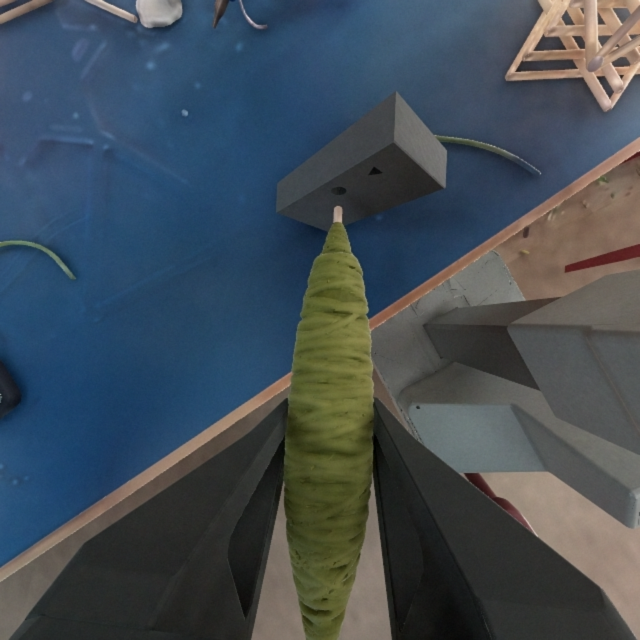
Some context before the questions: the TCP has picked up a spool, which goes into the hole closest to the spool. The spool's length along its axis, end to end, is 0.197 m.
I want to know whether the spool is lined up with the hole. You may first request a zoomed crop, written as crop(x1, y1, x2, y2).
crop(270, 140, 410, 280)
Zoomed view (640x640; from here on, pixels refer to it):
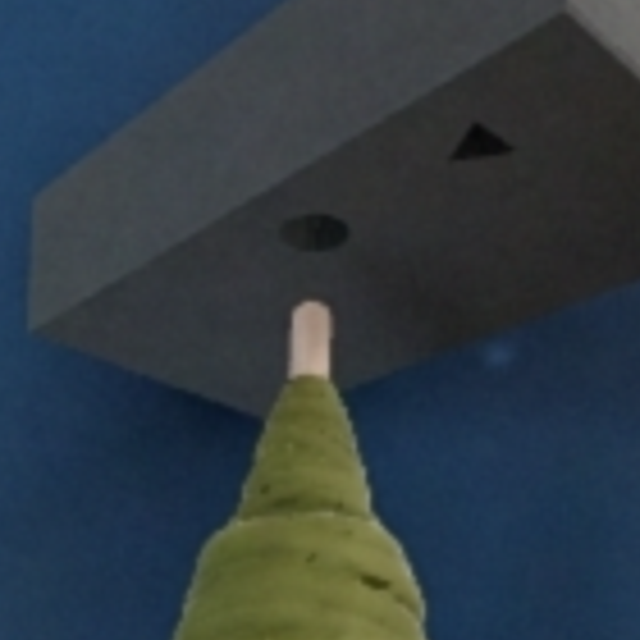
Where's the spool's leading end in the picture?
x=311, y=312
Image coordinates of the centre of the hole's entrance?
x=314, y=233
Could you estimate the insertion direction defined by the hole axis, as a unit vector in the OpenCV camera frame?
[0.04, -1.00, 0.00]
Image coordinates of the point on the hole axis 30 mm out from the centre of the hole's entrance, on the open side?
x=303, y=488
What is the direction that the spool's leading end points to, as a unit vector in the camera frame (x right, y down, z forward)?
[0.05, -0.97, 0.23]
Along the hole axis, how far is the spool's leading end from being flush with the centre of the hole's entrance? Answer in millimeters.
11 mm
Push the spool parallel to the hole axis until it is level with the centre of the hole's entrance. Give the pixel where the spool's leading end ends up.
x=315, y=219
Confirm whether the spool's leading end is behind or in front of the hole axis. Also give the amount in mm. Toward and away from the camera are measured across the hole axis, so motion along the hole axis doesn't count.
3 mm in front
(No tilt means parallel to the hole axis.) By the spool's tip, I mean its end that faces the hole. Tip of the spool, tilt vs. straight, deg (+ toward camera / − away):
-13°
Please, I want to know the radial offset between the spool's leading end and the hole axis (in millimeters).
3
